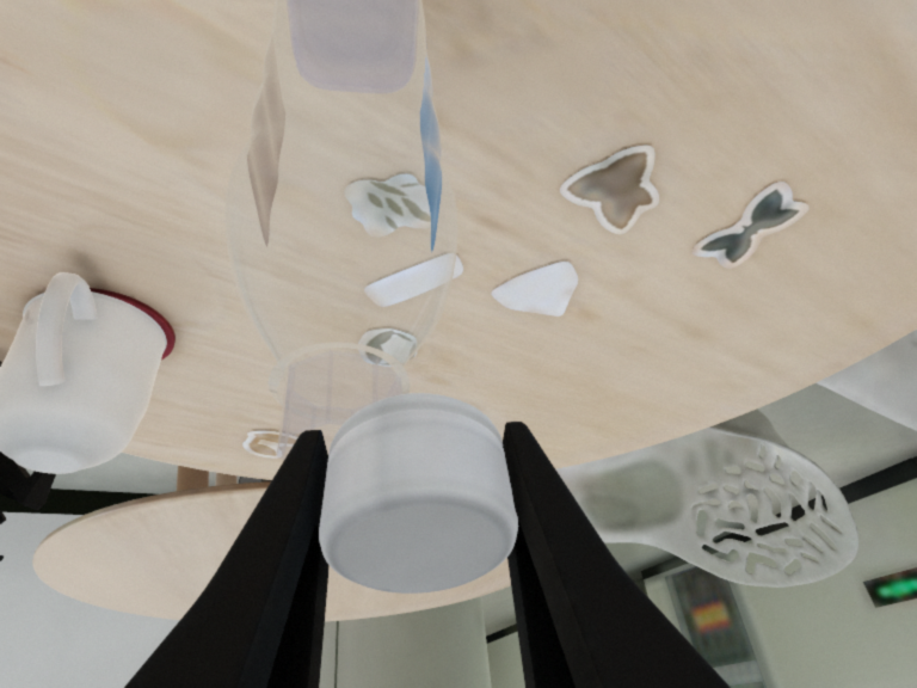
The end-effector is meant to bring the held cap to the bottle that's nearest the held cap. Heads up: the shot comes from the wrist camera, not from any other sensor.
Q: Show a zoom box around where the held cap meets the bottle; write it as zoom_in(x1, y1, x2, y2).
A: zoom_in(140, 138, 690, 688)
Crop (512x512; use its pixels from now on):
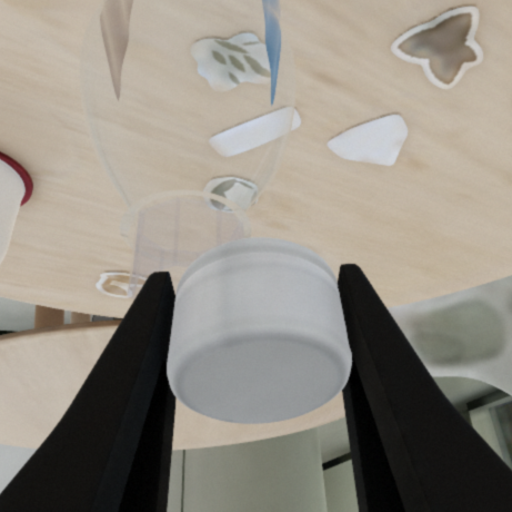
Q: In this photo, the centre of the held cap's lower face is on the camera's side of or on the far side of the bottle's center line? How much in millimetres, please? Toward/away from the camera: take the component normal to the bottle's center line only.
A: camera's side, 14 mm
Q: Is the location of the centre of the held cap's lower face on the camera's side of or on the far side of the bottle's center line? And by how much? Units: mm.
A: camera's side, 14 mm
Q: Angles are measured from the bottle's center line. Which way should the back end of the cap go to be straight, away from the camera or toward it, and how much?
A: Away from the camera, 13.7 degrees.
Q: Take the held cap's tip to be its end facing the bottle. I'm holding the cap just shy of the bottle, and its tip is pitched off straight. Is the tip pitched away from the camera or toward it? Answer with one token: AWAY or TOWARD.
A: AWAY
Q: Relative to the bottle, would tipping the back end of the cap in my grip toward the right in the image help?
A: Yes
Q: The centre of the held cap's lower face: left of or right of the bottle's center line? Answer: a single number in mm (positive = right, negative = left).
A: 15
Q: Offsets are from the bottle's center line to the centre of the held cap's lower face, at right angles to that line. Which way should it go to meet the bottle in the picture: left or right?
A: Left
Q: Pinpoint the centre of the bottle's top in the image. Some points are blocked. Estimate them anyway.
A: [186, 290]
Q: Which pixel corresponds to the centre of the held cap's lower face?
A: [258, 286]
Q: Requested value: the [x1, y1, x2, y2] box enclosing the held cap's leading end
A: [180, 232, 333, 330]
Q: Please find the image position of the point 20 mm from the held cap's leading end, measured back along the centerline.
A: [261, 376]
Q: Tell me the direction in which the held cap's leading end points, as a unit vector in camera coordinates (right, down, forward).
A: [-0.09, -0.65, 0.76]
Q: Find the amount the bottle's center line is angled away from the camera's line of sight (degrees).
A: 64.9°
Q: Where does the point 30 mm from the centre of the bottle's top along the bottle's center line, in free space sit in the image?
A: [181, 431]
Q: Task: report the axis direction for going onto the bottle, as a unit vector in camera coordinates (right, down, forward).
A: [-0.09, -0.81, 0.58]
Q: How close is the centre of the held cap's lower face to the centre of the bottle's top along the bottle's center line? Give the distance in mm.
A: 6 mm
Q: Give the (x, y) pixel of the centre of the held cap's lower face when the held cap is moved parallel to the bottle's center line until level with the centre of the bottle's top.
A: [256, 258]
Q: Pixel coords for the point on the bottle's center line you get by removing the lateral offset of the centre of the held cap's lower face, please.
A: [185, 316]
